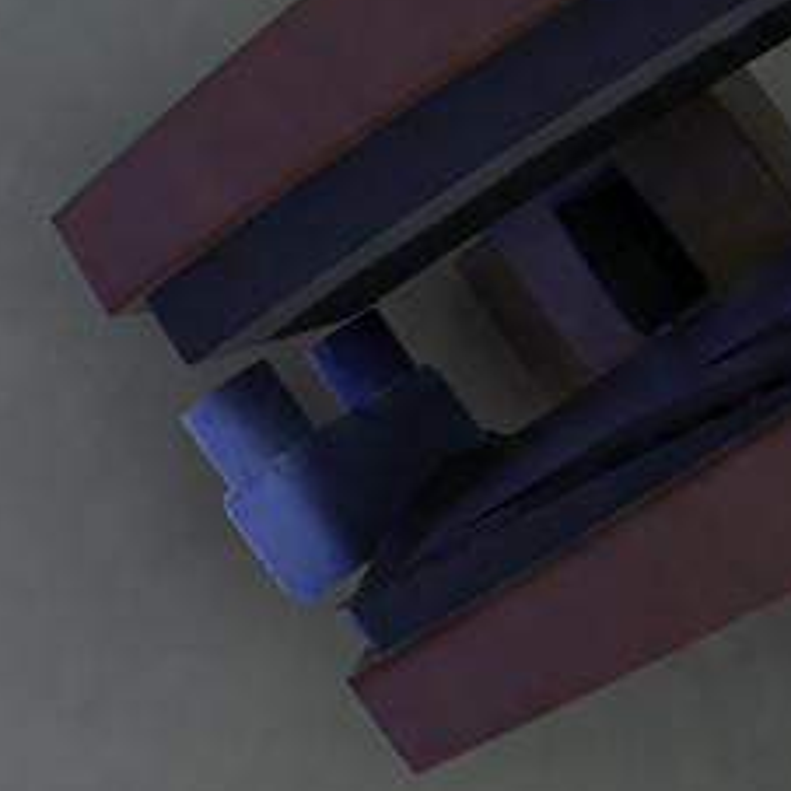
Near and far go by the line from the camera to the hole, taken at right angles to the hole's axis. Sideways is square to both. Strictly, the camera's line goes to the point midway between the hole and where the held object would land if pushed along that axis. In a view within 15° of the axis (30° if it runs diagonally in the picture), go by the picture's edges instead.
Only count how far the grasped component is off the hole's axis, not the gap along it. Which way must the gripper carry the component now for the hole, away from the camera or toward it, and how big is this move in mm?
Toward the camera, 8.2 mm.
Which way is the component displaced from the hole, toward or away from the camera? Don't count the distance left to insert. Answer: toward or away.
away
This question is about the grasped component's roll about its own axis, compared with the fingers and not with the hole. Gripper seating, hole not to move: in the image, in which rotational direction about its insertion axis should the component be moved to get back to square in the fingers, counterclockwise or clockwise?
Clockwise
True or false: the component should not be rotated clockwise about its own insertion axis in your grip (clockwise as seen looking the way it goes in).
False
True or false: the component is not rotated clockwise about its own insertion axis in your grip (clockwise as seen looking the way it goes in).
True
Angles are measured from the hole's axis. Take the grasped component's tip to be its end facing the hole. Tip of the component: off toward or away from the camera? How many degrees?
Away, 6.5°
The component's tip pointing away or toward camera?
away
